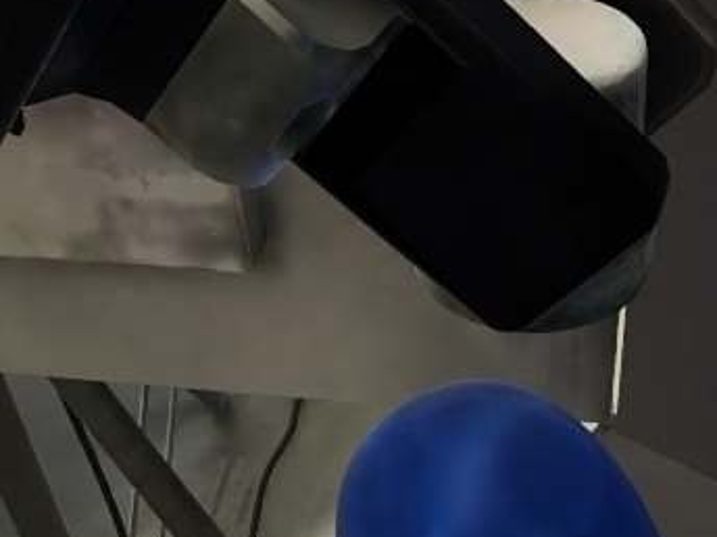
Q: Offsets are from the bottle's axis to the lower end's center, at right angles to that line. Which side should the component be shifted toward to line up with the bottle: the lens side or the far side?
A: the far side
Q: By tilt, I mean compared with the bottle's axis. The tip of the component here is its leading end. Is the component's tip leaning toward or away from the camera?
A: It's leaning away from the camera.
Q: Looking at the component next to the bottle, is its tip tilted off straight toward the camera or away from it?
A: Its tip is tilted off away from the camera.
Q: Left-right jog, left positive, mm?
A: 4.7 mm
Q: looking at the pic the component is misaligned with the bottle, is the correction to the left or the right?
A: to the left
